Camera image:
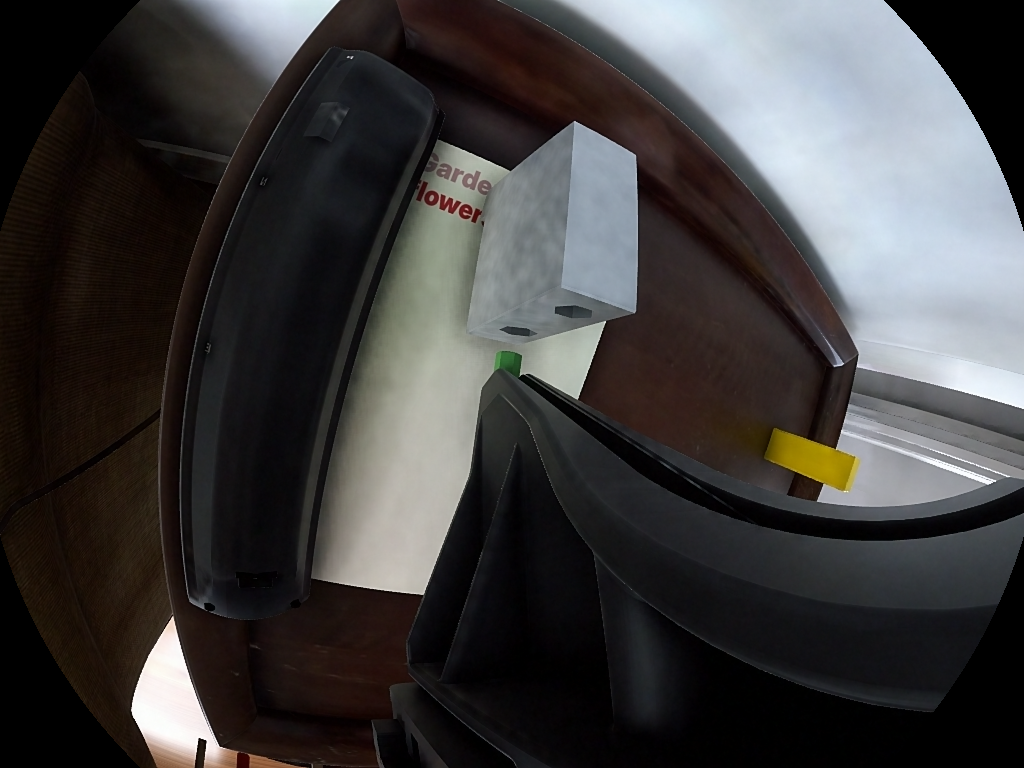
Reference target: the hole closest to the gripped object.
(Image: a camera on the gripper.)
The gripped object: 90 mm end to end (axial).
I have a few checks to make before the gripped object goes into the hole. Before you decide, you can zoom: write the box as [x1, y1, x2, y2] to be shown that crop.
[470, 310, 570, 410]
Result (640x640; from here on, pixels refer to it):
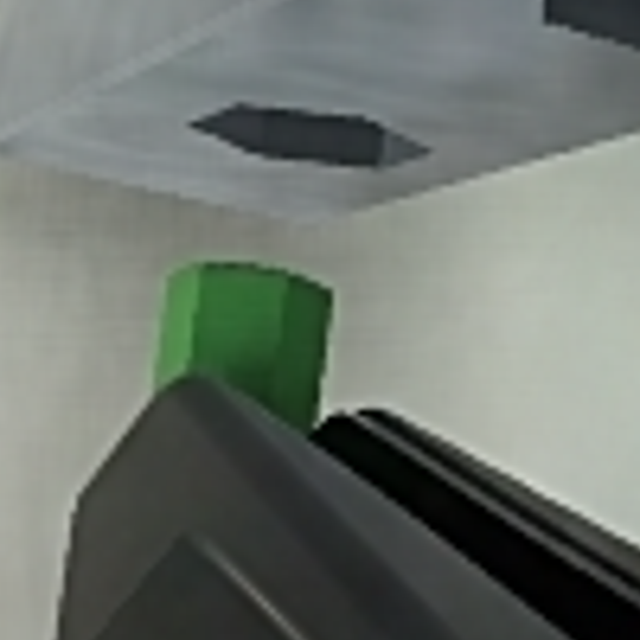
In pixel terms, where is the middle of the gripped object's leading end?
[251, 277]
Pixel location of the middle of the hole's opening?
[311, 138]
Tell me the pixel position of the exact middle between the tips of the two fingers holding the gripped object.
[223, 449]
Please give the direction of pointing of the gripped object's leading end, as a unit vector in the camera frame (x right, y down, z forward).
[0.13, -0.98, 0.12]
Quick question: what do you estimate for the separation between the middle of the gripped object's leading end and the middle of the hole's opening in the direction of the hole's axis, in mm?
6.1 mm
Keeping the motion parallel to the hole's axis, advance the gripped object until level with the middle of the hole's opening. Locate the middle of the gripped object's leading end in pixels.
[268, 150]
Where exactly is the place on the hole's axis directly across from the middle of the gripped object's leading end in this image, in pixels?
[294, 269]
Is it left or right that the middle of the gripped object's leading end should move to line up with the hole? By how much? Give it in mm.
Right, 1.9 mm
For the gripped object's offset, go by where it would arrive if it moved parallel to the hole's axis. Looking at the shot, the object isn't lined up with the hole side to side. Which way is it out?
Left
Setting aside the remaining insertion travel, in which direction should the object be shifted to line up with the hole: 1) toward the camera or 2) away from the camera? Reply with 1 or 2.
1
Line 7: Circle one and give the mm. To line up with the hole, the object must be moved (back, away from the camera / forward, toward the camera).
Forward, toward the camera, 3.6 mm
